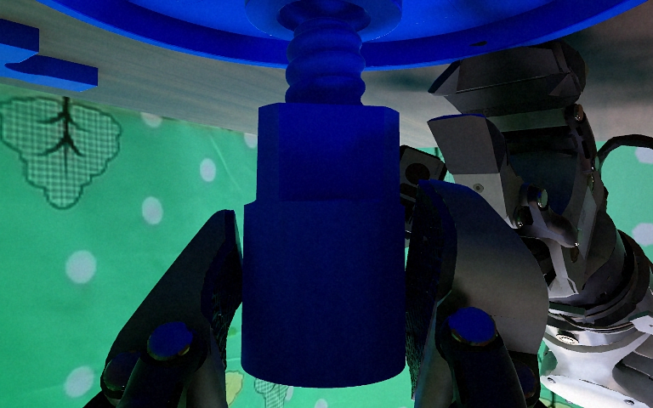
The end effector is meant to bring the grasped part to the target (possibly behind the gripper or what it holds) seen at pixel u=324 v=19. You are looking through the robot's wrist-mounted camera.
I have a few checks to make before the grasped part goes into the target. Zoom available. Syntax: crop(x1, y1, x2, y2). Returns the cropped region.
crop(160, 0, 530, 370)
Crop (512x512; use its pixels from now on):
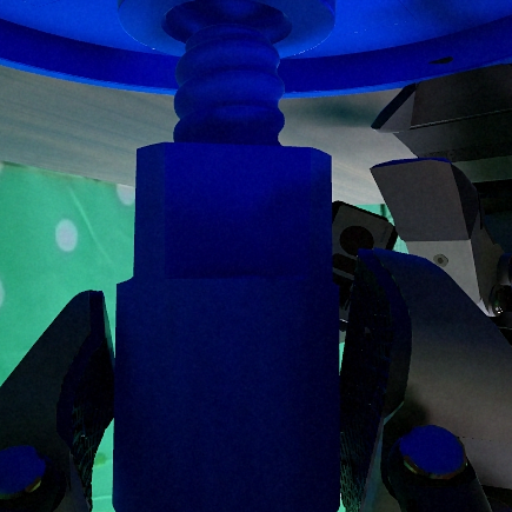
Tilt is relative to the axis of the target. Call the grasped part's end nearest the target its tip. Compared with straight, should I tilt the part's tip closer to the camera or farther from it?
Closer to the camera.
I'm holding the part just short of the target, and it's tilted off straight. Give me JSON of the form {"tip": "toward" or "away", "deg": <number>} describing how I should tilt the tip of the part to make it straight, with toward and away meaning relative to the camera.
{"tip": "toward", "deg": 5}
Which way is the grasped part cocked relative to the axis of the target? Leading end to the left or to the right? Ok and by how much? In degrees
left, 1°
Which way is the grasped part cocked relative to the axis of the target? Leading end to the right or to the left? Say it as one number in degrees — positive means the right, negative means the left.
-1
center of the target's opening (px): x=227, y=27
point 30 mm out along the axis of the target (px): x=223, y=176
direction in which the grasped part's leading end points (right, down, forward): [0.01, -1.00, 0.07]
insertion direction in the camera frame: [0.03, -1.00, -0.01]
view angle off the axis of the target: 69°
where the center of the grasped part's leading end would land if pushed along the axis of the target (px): x=229, y=26
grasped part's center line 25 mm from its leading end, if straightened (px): x=225, y=166
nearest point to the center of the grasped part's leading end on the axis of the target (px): x=227, y=43
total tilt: 5°
